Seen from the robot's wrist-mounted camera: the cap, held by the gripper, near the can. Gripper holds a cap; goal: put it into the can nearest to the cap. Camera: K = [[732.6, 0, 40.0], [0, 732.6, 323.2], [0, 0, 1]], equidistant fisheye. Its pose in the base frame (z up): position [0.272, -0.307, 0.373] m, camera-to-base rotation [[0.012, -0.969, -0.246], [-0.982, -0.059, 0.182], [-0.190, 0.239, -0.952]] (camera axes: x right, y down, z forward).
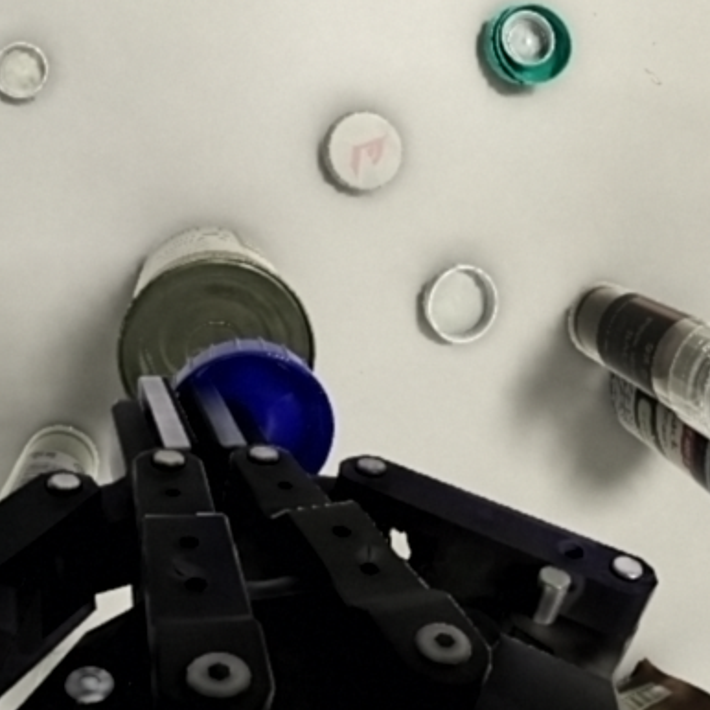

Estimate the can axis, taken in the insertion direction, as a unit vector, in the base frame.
[0.00, 0.00, -1.00]

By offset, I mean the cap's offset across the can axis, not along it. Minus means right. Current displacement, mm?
-4.9 mm

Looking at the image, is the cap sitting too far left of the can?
No

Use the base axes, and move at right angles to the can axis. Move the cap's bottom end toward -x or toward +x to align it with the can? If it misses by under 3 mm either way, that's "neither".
-x
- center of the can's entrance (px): (216, 356)

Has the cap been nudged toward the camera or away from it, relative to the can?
Toward it
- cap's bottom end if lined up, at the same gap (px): (231, 469)
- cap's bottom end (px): (243, 414)
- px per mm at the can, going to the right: 2.7
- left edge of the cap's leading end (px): (163, 428)
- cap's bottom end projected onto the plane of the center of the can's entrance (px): (223, 318)
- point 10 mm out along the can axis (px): (218, 364)
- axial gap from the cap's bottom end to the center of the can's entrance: 98.2 mm

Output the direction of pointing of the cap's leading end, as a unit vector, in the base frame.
[0.05, 0.01, -1.00]
